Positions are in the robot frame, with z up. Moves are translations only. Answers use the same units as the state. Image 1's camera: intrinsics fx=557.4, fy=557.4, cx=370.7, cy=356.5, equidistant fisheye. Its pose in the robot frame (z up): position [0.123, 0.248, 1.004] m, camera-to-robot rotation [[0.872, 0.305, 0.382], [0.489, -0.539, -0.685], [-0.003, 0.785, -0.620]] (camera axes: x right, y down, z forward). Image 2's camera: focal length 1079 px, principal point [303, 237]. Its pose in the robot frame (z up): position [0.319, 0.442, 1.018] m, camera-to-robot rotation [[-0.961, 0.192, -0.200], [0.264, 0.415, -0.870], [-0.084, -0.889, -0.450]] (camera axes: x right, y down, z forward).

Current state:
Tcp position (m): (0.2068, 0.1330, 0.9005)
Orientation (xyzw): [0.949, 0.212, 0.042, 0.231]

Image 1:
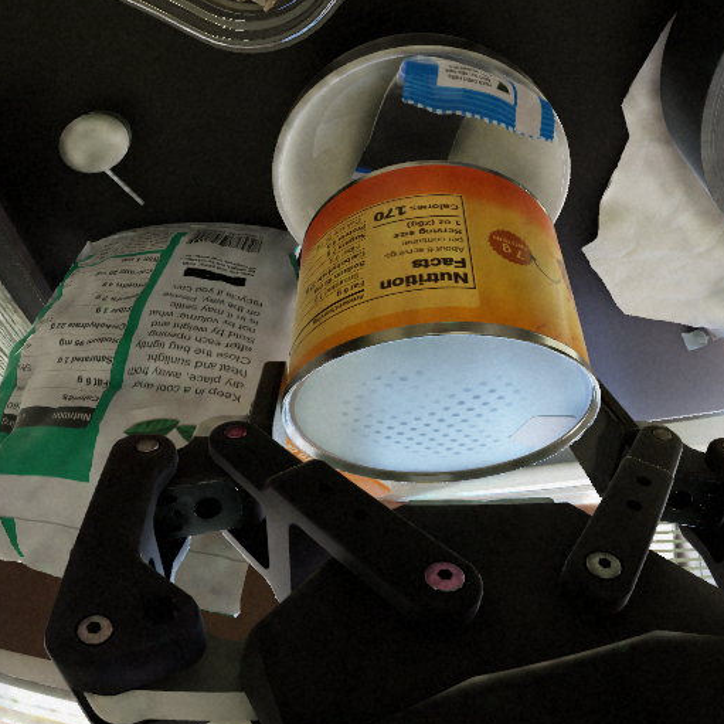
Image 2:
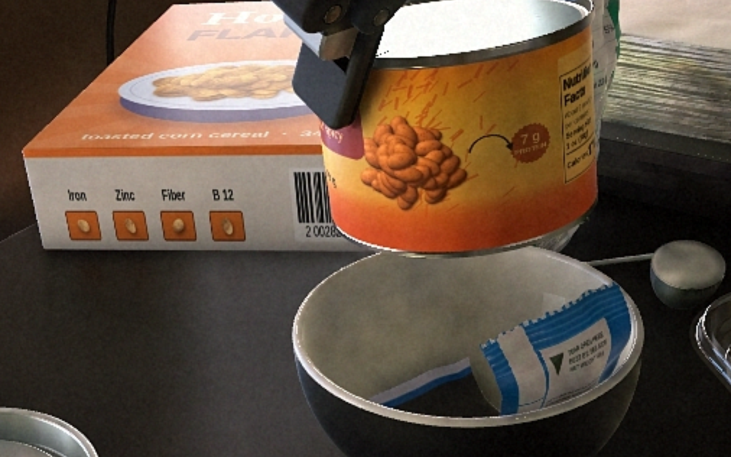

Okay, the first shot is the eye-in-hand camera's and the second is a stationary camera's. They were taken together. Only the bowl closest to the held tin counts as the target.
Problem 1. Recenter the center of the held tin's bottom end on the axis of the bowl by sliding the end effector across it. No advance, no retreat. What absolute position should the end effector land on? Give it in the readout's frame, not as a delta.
(0.2072, 0.1334, 0.9005)
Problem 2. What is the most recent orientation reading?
[0.949, 0.212, 0.042, 0.231]
